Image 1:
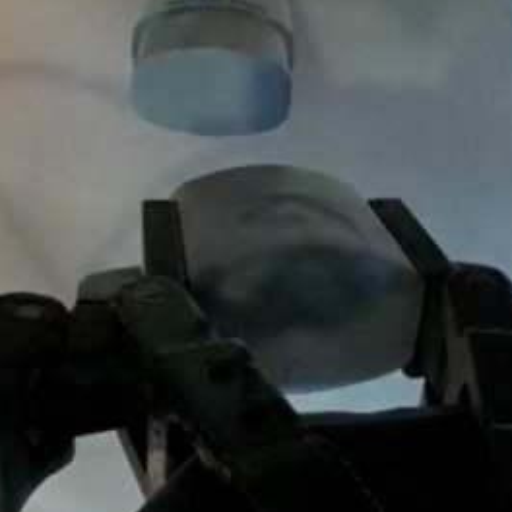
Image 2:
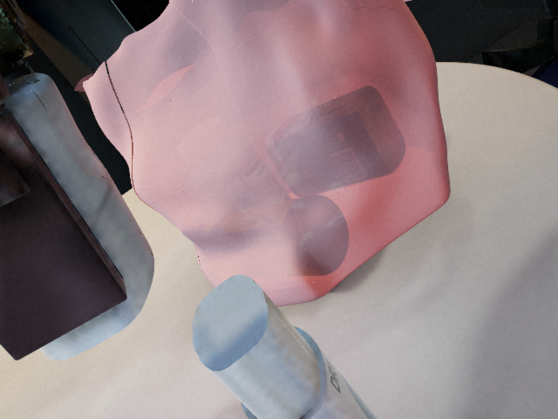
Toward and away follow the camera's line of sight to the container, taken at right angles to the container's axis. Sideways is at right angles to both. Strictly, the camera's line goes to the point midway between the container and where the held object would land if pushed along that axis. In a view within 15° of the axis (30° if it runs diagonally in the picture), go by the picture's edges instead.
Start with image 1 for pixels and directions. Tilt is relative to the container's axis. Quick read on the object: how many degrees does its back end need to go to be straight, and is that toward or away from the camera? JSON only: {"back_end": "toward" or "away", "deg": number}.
{"back_end": "away", "deg": 12}
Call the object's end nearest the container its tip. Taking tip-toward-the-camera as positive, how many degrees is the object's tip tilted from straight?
-12 degrees
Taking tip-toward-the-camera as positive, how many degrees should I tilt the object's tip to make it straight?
12 degrees
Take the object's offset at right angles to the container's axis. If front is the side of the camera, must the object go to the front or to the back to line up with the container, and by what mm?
To the front, 15.4 mm.
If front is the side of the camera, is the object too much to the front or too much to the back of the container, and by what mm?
Too much to the back, 15.4 mm.
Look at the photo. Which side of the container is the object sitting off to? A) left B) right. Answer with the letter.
B
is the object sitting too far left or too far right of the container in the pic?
too far right
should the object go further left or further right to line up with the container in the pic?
further left
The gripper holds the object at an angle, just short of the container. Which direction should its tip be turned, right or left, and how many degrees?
Right, 7 degrees
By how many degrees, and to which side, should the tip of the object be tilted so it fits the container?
7° to the right
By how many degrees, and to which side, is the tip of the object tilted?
7° to the left
